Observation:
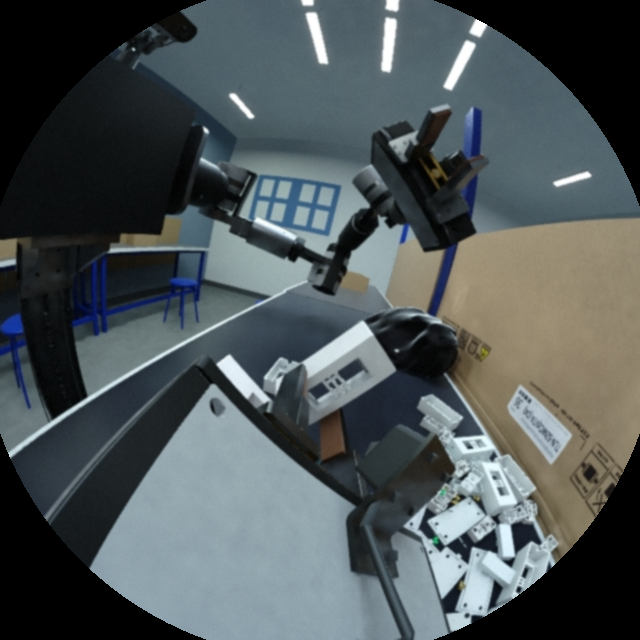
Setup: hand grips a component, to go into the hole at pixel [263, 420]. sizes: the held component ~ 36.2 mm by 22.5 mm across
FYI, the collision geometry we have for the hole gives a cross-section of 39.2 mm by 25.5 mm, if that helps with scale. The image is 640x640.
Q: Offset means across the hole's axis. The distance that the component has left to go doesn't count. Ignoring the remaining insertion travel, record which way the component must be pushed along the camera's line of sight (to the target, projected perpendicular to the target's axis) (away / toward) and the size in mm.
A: Toward, 14.7 mm
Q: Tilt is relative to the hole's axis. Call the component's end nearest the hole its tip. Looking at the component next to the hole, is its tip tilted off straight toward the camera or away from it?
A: Its tip is tilted off toward the camera.
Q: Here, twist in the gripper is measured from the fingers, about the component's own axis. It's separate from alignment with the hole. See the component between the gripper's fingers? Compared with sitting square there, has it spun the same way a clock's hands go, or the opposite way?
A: It has spun the opposite way to a clock's hands, by 6°.
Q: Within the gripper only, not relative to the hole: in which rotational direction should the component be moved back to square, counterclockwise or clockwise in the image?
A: Clockwise
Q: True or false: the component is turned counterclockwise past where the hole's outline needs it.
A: True
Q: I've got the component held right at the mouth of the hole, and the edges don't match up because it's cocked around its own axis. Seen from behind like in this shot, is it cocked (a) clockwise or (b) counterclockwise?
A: b
